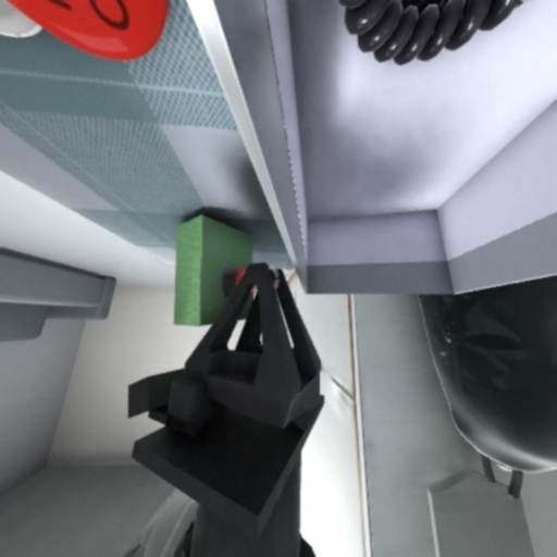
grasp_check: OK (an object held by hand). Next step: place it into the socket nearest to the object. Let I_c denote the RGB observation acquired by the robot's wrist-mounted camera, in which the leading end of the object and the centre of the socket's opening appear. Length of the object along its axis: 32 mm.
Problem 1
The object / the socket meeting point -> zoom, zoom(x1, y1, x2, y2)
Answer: zoom(190, 220, 320, 350)
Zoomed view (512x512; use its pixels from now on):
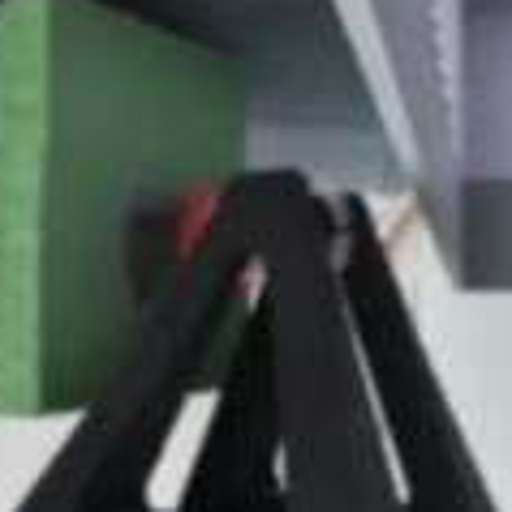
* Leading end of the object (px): (214, 244)
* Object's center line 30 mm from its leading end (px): (337, 228)
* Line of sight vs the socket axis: 43°
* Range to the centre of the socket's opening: 16.0 cm
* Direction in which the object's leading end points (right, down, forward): [-0.83, 0.10, 0.54]
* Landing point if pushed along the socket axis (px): (148, 252)
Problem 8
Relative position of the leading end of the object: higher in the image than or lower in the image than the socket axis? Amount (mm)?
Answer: Lower, 0.2 mm
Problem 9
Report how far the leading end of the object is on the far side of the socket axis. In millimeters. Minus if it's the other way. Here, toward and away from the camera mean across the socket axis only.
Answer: -6.2
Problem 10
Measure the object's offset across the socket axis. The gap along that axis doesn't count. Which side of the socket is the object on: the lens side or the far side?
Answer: the lens side
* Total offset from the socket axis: 6.2 mm
